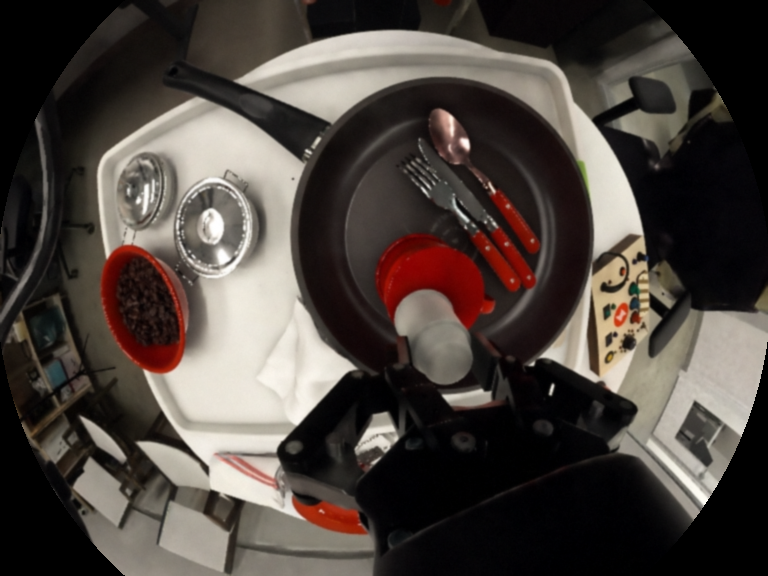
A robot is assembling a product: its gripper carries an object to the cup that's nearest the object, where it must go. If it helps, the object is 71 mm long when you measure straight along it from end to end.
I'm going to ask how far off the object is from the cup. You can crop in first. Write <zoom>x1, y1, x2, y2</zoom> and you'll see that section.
<zoom>290, 200, 540, 450</zoom>
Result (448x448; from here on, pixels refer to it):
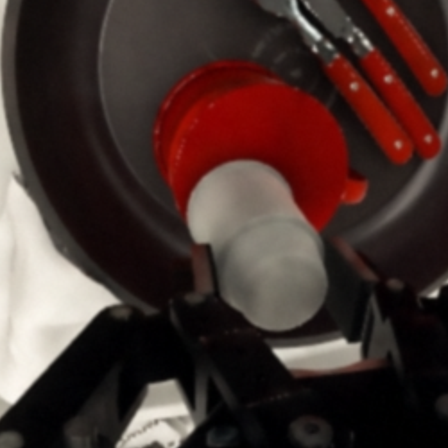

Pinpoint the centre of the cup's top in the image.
(264, 176)

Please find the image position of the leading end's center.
(240, 211)

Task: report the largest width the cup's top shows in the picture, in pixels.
182 px

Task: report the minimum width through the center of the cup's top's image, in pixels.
168 px

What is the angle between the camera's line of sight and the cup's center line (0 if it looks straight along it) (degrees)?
23 deg

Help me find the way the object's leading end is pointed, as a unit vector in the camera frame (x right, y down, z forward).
[-0.06, -0.26, 0.96]

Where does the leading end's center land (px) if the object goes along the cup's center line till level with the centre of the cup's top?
(238, 207)

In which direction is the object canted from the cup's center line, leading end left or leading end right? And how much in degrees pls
0 deg

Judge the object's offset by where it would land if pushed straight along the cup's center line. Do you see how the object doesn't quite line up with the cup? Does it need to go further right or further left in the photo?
It needs to go further right.

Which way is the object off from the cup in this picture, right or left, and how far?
Left, 11 mm

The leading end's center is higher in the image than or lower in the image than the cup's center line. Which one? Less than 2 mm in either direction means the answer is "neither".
lower

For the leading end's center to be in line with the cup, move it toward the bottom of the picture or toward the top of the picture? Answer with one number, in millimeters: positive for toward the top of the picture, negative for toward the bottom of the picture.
14
